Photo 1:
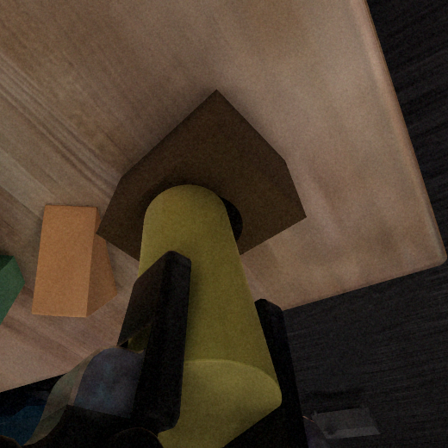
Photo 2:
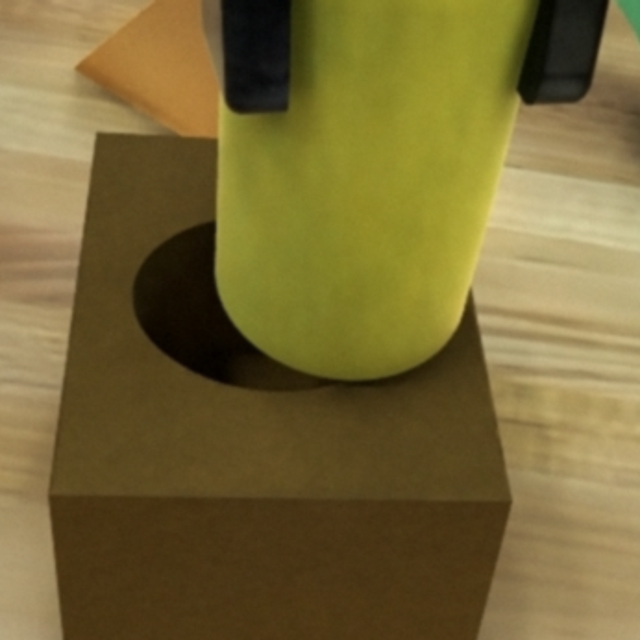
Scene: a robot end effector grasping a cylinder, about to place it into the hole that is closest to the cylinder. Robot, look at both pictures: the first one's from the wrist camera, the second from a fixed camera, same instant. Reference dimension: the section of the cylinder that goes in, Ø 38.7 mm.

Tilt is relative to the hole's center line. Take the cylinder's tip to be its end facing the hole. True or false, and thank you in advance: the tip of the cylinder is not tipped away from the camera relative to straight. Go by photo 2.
False

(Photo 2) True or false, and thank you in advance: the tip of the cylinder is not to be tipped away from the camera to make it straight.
True

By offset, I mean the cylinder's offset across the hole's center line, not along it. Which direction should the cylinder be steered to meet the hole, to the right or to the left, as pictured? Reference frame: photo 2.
It should be steered to the left.

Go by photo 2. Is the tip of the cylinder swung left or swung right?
It's swung left.

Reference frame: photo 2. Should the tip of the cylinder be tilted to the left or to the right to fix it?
The tip should be tilted to the right.

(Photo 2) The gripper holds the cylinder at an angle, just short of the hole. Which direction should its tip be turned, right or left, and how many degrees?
Right, 2 degrees
